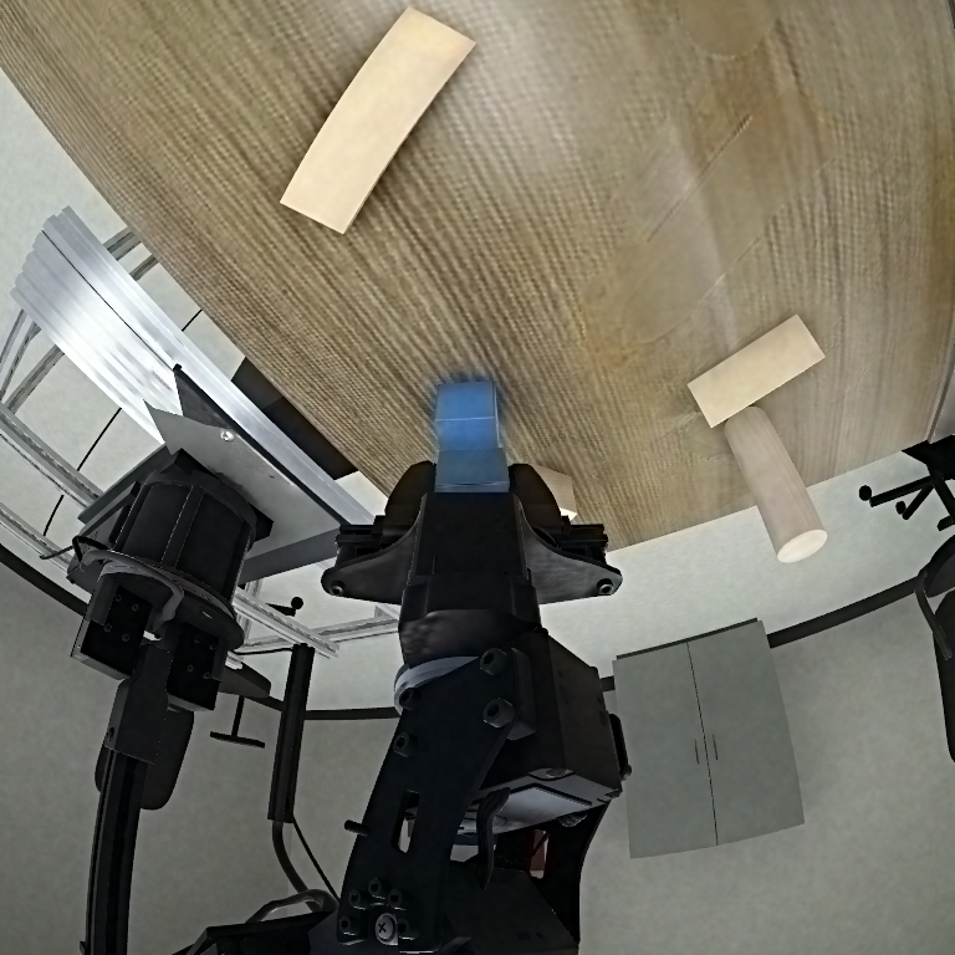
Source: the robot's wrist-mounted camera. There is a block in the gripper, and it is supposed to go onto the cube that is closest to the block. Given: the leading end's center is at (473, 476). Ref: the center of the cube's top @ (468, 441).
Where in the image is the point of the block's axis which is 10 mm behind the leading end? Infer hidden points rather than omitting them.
(473, 488)
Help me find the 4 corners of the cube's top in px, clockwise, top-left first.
(433, 420), (496, 416), (500, 461), (442, 464)
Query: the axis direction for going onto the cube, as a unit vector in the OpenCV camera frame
[0.00, -0.75, 0.66]
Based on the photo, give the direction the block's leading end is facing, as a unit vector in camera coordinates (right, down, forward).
[-0.01, -0.51, 0.86]
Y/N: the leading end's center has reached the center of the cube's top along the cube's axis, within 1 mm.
no
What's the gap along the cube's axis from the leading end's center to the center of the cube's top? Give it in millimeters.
22.3 mm
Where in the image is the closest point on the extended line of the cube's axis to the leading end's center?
(467, 475)
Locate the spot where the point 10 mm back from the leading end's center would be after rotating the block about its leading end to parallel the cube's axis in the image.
(472, 493)
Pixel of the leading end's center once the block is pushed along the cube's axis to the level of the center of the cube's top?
(473, 442)
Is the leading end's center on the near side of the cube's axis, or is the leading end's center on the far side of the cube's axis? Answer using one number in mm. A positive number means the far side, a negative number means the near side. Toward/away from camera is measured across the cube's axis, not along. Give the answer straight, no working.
0.4
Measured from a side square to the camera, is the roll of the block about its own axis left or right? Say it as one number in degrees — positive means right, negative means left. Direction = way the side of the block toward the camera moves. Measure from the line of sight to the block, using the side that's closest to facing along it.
-2.8
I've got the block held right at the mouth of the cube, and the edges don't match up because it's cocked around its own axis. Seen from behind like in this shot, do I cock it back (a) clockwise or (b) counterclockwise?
b
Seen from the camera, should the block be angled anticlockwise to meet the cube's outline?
Yes
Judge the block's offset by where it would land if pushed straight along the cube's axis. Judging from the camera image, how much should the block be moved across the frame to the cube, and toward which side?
2.7 mm toward the left
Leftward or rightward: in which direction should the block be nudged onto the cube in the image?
Leftward
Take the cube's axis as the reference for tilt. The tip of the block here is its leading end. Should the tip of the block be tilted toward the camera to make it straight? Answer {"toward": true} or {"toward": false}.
{"toward": true}
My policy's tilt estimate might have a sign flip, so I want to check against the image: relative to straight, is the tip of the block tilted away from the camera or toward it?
The tip is tilted away from the camera.
